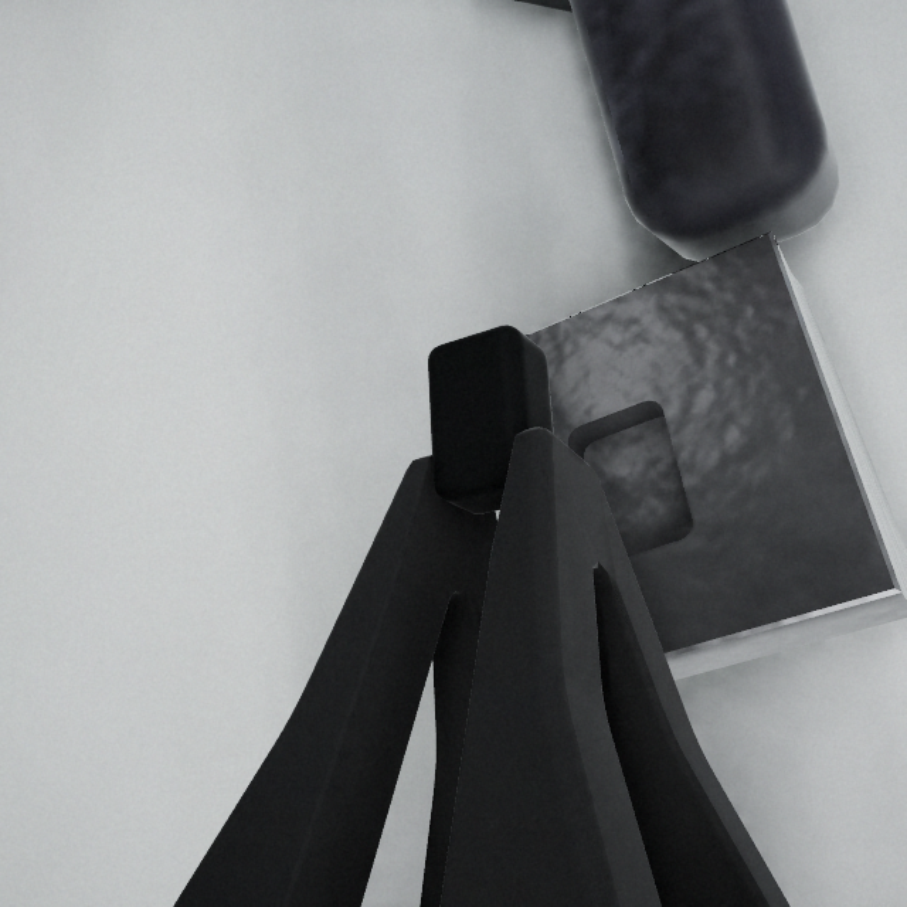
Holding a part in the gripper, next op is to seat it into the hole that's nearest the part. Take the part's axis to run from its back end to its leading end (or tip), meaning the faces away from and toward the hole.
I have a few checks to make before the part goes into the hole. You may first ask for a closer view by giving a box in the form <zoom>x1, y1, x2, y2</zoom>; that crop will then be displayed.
<zoom>400, 300, 800, 700</zoom>
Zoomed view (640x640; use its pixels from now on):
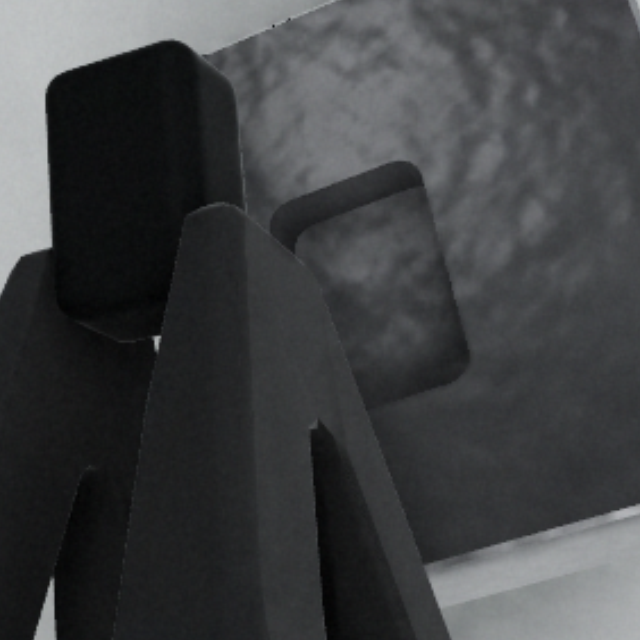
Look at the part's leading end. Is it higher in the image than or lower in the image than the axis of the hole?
Lower
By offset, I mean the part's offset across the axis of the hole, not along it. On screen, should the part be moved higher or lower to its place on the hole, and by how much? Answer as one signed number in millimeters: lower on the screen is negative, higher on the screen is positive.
+4.0 mm
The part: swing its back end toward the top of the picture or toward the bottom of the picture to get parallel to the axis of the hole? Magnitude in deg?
4° up
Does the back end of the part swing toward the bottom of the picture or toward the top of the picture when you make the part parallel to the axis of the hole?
Up
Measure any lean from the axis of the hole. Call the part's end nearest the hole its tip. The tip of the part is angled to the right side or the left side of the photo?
It is angled to the right side.
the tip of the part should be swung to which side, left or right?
left
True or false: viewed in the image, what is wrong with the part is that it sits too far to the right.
False
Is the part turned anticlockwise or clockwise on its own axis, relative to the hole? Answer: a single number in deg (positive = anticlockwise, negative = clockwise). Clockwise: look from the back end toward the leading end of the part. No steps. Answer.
-8
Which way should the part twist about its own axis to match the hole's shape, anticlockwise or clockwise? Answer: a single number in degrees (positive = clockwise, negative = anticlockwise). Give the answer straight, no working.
-8
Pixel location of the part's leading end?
(180, 213)
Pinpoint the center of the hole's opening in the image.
(364, 288)
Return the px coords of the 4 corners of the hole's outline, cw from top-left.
(264, 209), (415, 152), (475, 375), (312, 427)
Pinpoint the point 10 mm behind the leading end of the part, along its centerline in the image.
(112, 171)
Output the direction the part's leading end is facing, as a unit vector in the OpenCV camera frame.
[0.51, 0.28, 0.82]
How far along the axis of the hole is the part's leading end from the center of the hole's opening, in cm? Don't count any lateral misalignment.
2.97 cm
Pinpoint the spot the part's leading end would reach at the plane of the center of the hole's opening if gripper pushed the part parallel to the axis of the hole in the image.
(327, 338)
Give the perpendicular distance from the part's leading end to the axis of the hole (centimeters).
0.55
